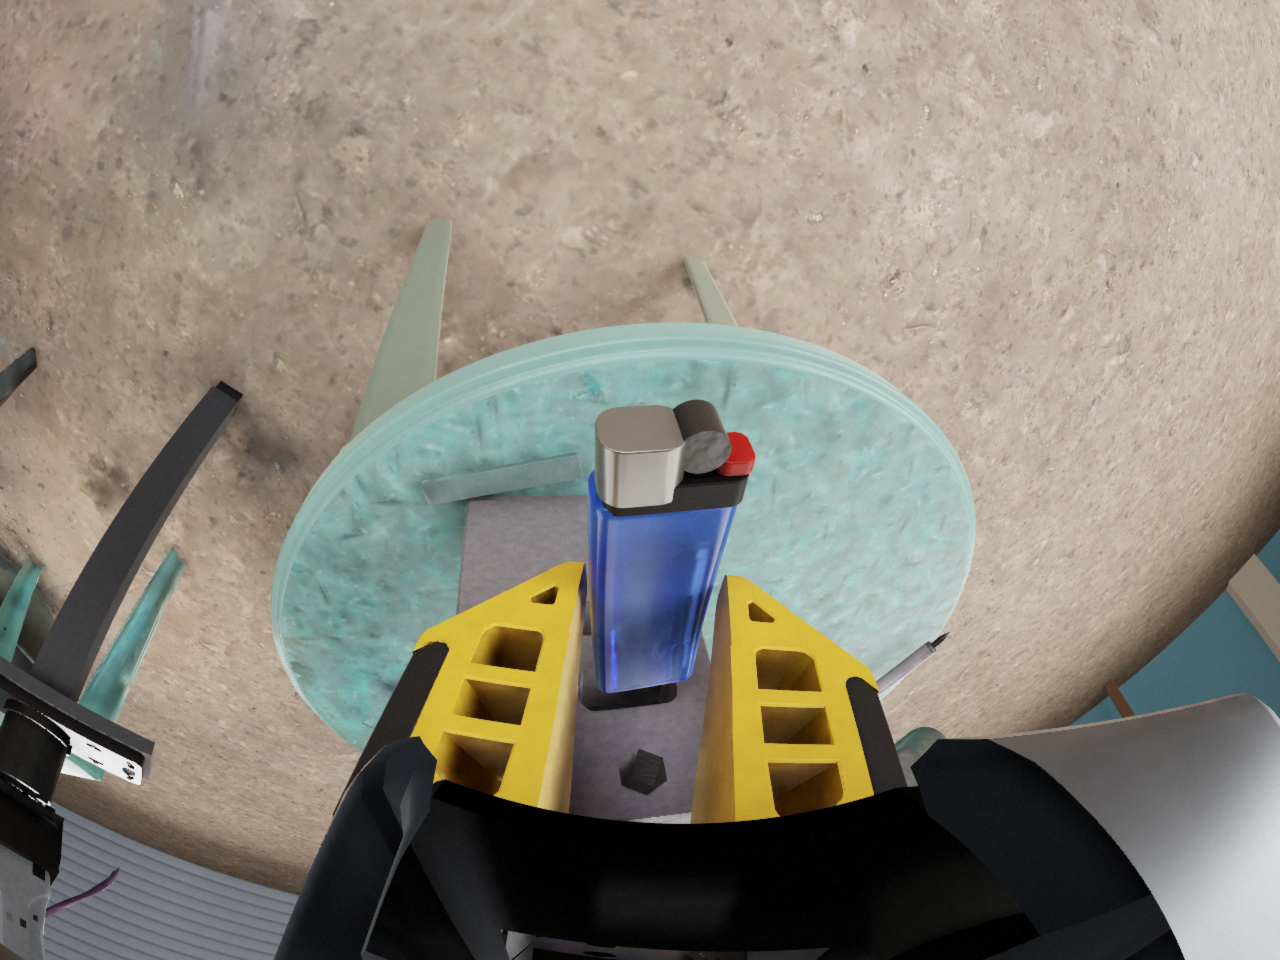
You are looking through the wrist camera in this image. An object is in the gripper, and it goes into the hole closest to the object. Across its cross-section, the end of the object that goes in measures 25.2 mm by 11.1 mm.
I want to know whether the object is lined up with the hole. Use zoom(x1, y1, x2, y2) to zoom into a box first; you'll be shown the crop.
zoom(450, 410, 940, 900)
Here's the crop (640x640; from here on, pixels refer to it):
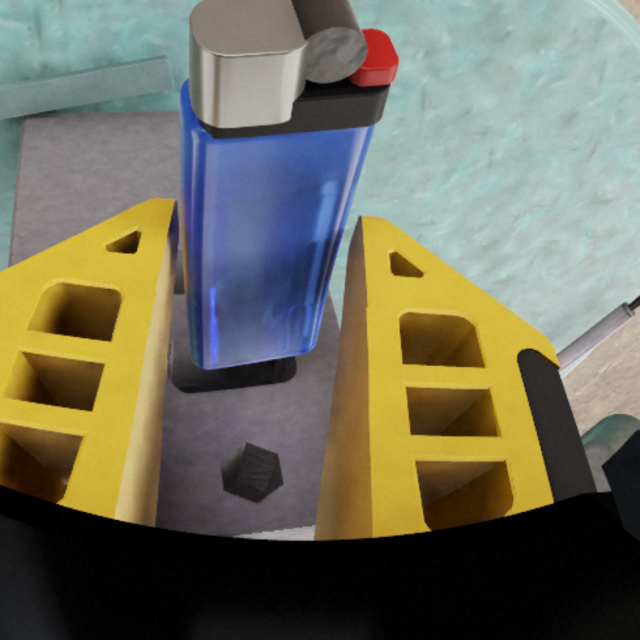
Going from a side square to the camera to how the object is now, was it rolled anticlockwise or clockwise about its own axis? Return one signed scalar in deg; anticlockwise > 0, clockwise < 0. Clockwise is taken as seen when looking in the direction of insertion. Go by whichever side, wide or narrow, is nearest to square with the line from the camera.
18
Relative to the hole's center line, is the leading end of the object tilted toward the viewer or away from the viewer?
away
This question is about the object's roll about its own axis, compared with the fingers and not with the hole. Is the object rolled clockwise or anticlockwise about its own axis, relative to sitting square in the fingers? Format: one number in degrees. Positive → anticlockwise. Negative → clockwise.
14
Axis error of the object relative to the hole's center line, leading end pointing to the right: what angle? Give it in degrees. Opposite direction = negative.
1
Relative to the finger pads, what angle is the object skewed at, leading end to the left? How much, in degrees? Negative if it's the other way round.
0
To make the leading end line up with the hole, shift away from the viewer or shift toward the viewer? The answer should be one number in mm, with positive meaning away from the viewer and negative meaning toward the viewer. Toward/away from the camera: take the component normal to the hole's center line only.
3.3
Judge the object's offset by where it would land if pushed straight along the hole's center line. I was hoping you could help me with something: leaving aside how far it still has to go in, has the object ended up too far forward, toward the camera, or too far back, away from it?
forward
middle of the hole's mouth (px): (232, 362)
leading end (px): (252, 339)
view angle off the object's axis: 26°
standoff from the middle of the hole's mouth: 15.1 mm
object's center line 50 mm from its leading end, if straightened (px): (286, 151)
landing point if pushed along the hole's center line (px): (244, 378)
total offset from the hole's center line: 4.6 mm
